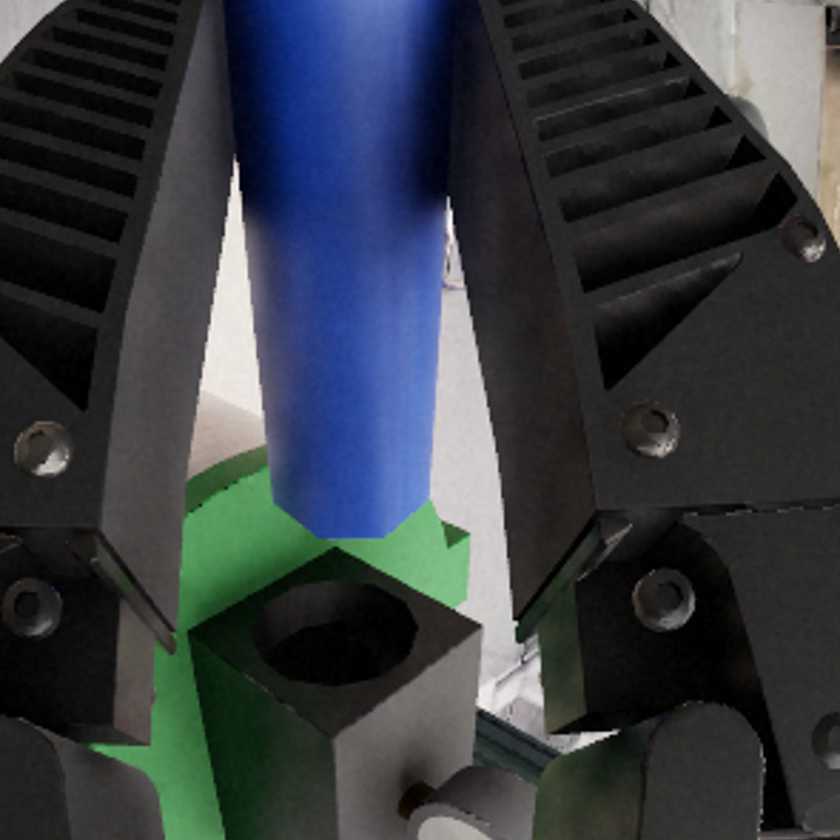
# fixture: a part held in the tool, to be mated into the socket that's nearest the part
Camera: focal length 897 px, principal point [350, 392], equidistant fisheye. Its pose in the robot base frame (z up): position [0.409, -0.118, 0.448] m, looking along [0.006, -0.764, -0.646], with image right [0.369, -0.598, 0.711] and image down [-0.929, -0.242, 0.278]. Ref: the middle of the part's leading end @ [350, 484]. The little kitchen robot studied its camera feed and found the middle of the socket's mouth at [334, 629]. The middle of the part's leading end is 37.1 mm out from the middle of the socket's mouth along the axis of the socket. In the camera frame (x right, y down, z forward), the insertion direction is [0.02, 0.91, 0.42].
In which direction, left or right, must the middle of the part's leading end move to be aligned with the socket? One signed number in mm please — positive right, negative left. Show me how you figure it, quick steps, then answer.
Leading end at [350, 484], socket at [334, 629]
Gap along the axis ≈ 37.1 mm
Pushed straight in, it lands at [355, 672]
Its miss has a component of 19.4 px right
Scale that way ≈ 5.79 px/mm
Offset = 19.4 / 5.79 = 3.4 mm
So: -3.4
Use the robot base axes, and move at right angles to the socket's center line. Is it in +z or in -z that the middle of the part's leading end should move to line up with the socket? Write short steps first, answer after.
Move right ≈ -3.4 mm, along [0.40, -0.60, 0.69]
Move away from the camera ≈ 11.6 mm, along [0.39, -0.57, -0.72]
z: -3.4 × 0.69 + 11.6 × -0.72 = -10.7 mm
So: -z
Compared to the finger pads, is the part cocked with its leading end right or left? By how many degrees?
0°
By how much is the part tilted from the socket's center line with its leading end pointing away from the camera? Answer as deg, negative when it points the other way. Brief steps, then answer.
If it were straight, the part would be seen about 59° from end-on
It's seen about 43° from end-on
Its back end leans 59 - 43 = 16° toward the camera, so its leading end points away from the camera
So: 16
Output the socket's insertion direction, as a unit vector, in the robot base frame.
[-0.83, -0.56, -0.01]
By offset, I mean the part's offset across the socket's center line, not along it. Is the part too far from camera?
No
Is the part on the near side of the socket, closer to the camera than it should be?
Yes
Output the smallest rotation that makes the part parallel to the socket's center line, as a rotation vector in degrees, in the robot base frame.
[-6, 10, -12]
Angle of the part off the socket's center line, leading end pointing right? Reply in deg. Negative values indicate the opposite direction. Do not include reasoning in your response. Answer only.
0
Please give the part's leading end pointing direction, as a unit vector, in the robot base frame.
[-0.69, -0.70, -0.21]
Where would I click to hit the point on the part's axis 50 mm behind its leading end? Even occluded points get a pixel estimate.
[343, 173]
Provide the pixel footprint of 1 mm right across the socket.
5.6
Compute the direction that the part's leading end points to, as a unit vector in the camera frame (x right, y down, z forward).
[0.02, 0.75, 0.66]
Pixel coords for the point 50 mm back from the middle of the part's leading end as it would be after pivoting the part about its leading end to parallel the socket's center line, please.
[343, 136]
